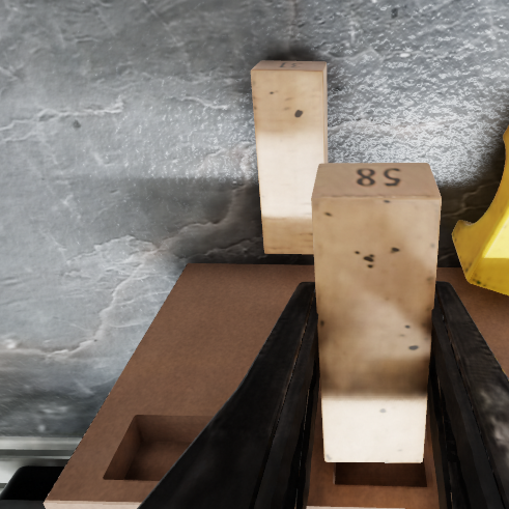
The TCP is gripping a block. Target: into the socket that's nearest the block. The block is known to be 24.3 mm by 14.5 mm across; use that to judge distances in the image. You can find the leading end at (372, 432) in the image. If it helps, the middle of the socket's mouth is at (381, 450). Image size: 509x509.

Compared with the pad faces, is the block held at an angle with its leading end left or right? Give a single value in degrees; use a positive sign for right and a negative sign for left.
0

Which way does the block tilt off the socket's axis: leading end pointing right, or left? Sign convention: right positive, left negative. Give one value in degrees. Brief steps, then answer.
Leading end at (372, 432)
50 mm back along its center line: (374, 278)
If it were straight, that would be at (377, 279)
The difference has a component of 2.9 px left
At about 4.53 px/mm, that's 2.9 / 4.53 = 0.6 mm
Its tail end leans asin(0.6 / 50) = 1° that way, so its leading end points right
So: +1

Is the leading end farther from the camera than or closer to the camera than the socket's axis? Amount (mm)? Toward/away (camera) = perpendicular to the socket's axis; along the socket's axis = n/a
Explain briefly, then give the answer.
Leading end at (372, 432), socket at (381, 450)
Gap along the axis ≈ 9.9 mm
Pushed straight in, it lands at (372, 456)
Its miss has a component of 6.9 px closer to the camera
Scale that way ≈ 4.15 px/mm
Offset = 6.9 / 4.15 = 1.7 mm
So: Closer, 1.7 mm

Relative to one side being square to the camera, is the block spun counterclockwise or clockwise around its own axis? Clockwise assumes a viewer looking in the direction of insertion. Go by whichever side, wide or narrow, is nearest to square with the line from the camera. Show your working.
Across its leading end, its midline runs from (326, 432) to (419, 432)
Square to the camera, that would run from (326, 430) to (419, 434)
So it's rolled about 2° counterclockwise
So: Counterclockwise

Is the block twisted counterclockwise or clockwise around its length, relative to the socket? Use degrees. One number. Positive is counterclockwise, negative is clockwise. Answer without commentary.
+1
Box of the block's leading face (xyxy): [324, 403, 423, 464]
